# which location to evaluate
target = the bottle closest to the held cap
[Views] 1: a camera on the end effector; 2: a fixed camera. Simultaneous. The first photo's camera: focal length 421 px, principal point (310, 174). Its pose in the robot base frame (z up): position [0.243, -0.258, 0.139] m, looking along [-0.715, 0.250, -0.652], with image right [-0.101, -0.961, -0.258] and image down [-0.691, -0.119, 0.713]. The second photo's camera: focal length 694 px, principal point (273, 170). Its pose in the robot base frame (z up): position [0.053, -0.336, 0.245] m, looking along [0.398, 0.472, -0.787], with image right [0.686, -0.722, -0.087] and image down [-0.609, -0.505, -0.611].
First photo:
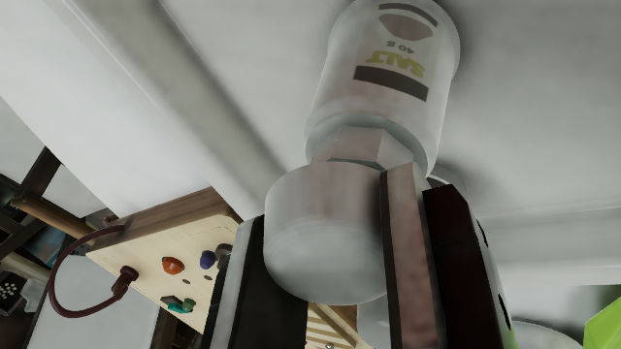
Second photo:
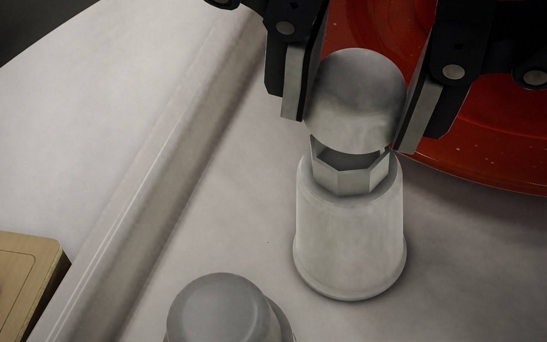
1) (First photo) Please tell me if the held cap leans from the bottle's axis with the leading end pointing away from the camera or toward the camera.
away
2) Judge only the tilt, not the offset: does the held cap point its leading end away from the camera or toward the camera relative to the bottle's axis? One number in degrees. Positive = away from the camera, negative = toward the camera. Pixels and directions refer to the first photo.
3
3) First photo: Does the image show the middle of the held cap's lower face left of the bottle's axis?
yes
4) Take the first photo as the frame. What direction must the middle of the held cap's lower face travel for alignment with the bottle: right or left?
right
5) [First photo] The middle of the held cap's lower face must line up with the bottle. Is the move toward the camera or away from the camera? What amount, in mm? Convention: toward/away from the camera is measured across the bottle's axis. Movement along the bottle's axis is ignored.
away, 3.9 mm
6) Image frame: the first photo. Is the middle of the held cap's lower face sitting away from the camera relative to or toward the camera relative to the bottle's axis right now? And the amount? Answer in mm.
toward, 3.9 mm
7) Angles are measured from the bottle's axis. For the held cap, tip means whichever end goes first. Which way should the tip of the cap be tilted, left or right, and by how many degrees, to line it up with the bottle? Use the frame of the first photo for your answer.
Right, 10 degrees
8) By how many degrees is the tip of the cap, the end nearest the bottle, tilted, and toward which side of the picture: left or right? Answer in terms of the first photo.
10° to the left
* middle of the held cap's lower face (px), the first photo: (336, 213)
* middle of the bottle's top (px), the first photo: (355, 195)
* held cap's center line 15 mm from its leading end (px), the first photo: (334, 272)
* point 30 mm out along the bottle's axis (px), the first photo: (327, 308)
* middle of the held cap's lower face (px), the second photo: (352, 111)
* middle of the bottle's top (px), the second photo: (349, 143)
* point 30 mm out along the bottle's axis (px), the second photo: (348, 76)
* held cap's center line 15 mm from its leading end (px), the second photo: (360, 81)
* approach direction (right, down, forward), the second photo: [0.09, 0.61, 0.79]
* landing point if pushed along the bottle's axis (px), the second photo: (352, 131)
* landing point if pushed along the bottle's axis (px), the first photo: (345, 182)
